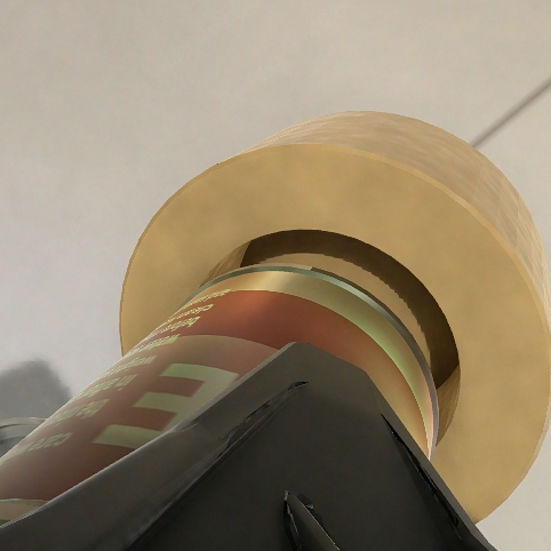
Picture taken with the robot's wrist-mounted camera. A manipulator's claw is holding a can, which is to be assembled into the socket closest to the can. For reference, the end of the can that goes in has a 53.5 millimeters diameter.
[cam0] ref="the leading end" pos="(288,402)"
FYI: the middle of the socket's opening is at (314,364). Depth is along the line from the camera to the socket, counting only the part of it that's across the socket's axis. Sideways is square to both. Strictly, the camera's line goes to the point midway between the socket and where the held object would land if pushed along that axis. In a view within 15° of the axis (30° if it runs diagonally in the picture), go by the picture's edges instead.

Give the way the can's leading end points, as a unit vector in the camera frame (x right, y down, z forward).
[0.32, -0.22, 0.92]
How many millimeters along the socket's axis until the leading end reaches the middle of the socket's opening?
12.5 mm
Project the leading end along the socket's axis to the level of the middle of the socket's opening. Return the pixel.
(306,372)
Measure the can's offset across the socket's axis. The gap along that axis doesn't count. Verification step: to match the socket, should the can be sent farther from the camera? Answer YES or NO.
NO
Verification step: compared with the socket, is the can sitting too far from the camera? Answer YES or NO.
YES
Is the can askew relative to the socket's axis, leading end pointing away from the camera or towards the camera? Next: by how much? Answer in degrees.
Away, 4°
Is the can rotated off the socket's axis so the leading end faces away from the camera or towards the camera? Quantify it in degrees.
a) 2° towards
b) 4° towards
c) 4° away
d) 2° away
c
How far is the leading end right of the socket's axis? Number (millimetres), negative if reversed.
-0.5
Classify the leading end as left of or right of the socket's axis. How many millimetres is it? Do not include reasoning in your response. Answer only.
Left, 0.5 mm
